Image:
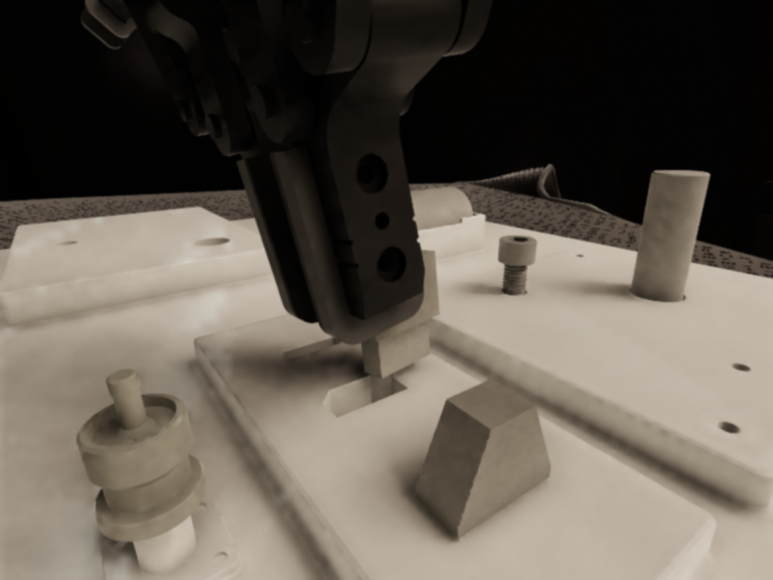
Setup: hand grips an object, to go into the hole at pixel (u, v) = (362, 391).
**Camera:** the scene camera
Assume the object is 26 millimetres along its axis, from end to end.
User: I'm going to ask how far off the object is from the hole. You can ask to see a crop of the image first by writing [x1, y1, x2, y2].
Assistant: [290, 260, 530, 500]
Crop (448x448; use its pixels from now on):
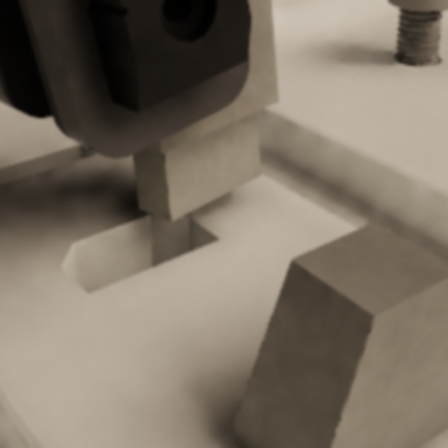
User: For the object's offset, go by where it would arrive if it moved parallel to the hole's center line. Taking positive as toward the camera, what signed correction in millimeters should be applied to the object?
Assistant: +8 mm
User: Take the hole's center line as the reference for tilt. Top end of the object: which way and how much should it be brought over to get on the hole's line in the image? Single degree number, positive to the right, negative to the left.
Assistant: 5°
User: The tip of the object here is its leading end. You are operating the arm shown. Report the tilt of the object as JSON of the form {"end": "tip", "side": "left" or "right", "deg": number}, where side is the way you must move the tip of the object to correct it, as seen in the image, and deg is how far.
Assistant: {"end": "tip", "side": "left", "deg": 5}
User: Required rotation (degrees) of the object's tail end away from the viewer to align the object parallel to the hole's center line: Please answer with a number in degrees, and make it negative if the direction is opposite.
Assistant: -5
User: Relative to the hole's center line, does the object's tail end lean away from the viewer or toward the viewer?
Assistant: Away
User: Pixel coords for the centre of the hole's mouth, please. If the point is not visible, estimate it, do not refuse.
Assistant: (134, 245)
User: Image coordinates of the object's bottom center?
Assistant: (196, 189)
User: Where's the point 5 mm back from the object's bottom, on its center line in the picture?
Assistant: (192, 154)
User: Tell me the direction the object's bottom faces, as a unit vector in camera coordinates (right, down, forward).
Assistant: [0.10, 0.96, 0.26]
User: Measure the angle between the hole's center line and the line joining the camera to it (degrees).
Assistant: 58 degrees
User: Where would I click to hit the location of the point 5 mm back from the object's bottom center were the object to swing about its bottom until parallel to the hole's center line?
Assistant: (196, 155)
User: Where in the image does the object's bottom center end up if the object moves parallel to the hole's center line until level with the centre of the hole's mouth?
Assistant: (196, 209)
